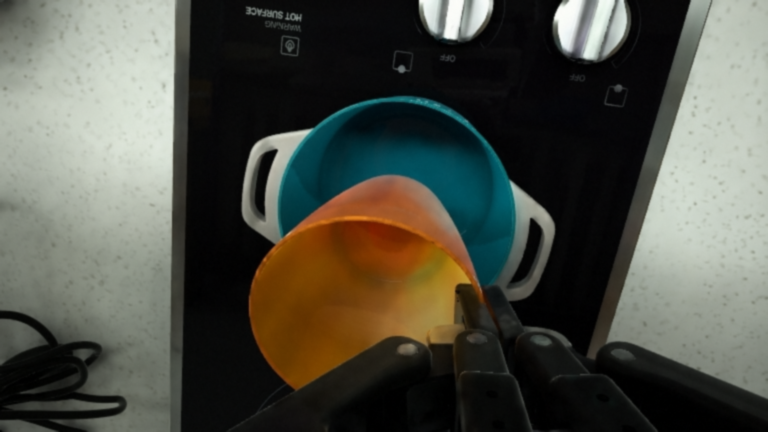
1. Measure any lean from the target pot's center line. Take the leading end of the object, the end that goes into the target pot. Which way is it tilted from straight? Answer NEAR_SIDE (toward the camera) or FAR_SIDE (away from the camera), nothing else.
NEAR_SIDE
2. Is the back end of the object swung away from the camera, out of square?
Yes
